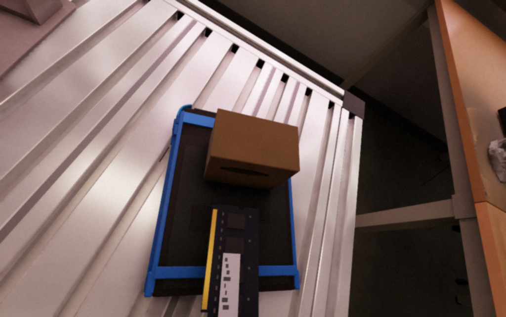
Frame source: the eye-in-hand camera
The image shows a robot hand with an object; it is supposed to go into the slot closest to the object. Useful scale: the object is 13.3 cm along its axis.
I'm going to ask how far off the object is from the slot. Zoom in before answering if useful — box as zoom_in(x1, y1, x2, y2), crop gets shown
zoom_in(90, 57, 350, 317)
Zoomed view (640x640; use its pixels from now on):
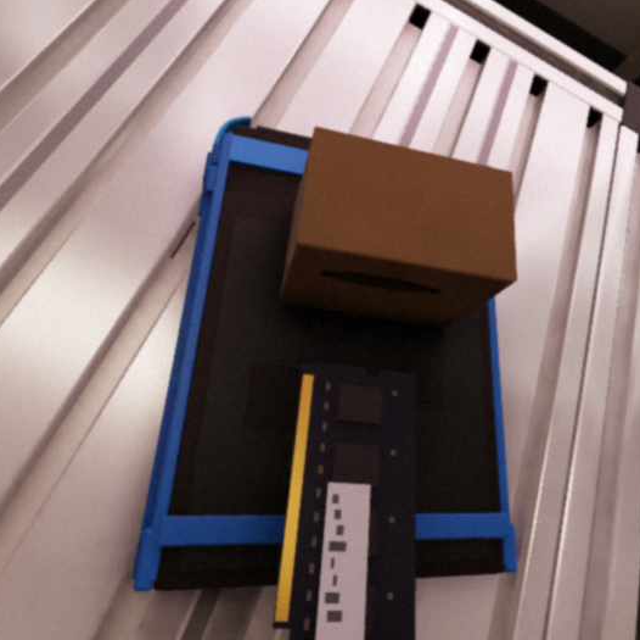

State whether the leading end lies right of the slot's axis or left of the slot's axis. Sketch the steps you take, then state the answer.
Leading end at (360, 368), slot at (382, 282)
Gap along the axis ≈ 25.2 mm
Pushed straight in, it lands at (368, 279)
Its miss has a component of 14.5 px left
Scale that way ≈ 3.51 px/mm
Offset = 14.5 / 3.51 = 4.1 mm
Final answer: Left

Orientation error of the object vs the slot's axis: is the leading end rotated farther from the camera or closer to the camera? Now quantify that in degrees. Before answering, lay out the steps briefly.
If it were straight, the object would be seen about 78° from end-on
It's seen about 72° from end-on
Its tail end leans 78 - 72 = 6° closer to the camera, so its leading end points farther from the camera
Final answer: 6° farther

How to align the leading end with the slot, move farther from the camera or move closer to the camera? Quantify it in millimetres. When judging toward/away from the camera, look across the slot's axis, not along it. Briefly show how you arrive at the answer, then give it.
Leading end at (360, 368), slot at (382, 282)
Gap along the axis ≈ 25.2 mm
Pushed straight in, it lands at (368, 279)
Its miss has a component of 2.2 px closer to the camera
Scale that way ≈ 1.3 px/mm
Offset = 2.2 / 1.3 = 1.7 mm
Final answer: 1.7 mm farther

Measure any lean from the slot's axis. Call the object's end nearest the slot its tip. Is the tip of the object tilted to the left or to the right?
The tip is tilted to the left.

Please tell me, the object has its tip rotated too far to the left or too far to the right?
Too far to the left.

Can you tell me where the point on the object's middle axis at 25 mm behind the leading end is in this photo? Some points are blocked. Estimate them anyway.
(354, 470)

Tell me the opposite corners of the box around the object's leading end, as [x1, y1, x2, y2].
[303, 360, 415, 375]

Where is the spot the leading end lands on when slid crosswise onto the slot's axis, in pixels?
(376, 370)

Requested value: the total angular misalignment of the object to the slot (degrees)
6
